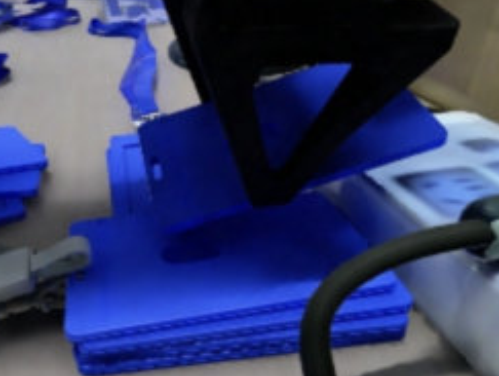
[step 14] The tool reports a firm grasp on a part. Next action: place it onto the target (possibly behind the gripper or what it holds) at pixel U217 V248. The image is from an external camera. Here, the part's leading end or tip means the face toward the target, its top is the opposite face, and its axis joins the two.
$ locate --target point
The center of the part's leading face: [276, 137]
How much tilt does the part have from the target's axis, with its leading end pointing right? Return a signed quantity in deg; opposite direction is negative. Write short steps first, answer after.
Leading end at [276, 137]
10 mm back along its center line: [272, 117]
If it were straight, that would be at [277, 113]
The difference has a component of 4.5 px left
At about 2.54 px/mm, that's 4.5 / 2.54 = 1.8 mm
Its top leans asin(1.8 / 10) = 10° that way, so its leading end points right
So: 10
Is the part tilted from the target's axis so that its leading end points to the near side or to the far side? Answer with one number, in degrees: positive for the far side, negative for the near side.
17
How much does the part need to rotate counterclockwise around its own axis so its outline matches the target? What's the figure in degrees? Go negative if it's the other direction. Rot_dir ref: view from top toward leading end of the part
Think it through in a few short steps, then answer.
Across its leading end, its midline runs from [148, 179] to [405, 95]
Matched to the target, that would run from [148, 181] to [403, 93]
So it's rolled about 2° clockwise
So: 2
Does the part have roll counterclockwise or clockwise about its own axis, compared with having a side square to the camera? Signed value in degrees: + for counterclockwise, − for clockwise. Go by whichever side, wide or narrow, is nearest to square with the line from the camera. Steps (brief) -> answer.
Across its leading end, its midline runs from [148, 179] to [405, 95]
Square to the camera, that would run from [147, 161] to [416, 110]
So it's rolled about 12° counterclockwise
So: 12
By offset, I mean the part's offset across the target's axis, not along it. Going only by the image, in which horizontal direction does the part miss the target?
Rightward
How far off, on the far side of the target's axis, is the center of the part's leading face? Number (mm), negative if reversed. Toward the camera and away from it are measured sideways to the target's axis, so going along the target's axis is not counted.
40.8
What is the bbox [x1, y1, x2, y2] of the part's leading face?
[138, 56, 451, 238]
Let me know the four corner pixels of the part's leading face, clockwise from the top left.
[138, 132], [369, 56], [451, 144], [160, 238]
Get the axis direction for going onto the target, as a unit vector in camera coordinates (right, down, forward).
[0.03, 0.86, 0.51]
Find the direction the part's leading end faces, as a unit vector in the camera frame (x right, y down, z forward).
[0.23, 0.66, 0.71]
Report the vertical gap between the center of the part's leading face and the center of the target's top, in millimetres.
27.5 mm
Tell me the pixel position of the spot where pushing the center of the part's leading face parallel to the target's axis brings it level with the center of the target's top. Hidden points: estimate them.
[273, 196]
